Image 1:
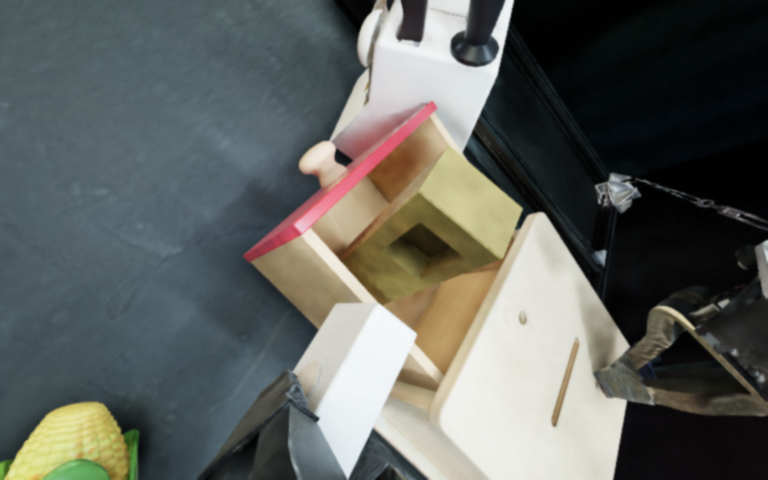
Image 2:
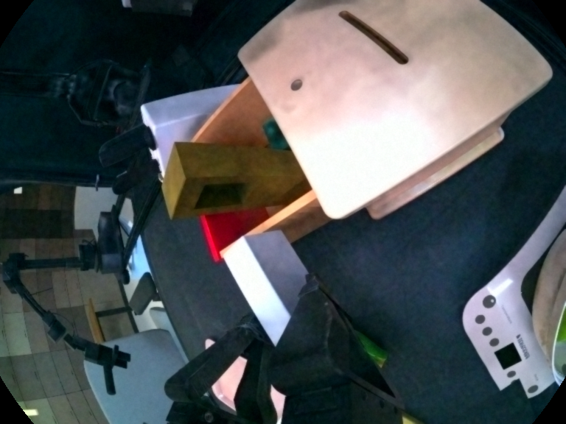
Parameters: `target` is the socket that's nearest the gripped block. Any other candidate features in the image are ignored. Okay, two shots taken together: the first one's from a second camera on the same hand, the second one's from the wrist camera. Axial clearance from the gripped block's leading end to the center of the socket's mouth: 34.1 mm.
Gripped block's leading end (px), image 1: [373, 316]
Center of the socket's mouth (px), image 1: [418, 254]
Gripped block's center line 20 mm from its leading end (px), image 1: [348, 361]
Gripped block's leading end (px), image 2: [253, 241]
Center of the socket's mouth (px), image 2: [226, 195]
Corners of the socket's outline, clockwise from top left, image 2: [205, 184], [259, 182], [243, 203], [193, 209]
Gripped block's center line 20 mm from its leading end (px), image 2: [269, 270]
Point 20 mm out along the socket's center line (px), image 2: [238, 221]
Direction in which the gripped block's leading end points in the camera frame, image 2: [-0.52, -0.79, 0.32]
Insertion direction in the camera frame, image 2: [-0.47, -0.82, 0.33]
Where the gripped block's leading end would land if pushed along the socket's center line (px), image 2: [231, 196]
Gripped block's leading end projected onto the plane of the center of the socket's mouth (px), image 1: [410, 254]
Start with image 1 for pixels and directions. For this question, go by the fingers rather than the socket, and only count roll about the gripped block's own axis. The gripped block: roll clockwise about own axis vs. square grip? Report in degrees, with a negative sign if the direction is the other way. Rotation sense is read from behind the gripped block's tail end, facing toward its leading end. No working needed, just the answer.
-9
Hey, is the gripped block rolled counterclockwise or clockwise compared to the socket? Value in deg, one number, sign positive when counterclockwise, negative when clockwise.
-12
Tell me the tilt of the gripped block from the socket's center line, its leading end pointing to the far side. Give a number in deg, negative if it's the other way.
-3
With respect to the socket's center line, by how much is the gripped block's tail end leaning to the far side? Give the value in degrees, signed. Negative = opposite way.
3
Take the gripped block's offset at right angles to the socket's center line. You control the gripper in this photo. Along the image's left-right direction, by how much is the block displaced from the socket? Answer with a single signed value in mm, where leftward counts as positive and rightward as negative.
+3.3 mm
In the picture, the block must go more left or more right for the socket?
More right
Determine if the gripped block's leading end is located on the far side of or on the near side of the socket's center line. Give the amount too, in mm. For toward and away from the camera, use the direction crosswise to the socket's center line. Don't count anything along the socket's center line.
Far side, 3.9 mm
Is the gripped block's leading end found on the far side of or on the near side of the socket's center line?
Far side
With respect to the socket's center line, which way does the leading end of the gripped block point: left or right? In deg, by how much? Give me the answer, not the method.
Left, 1°
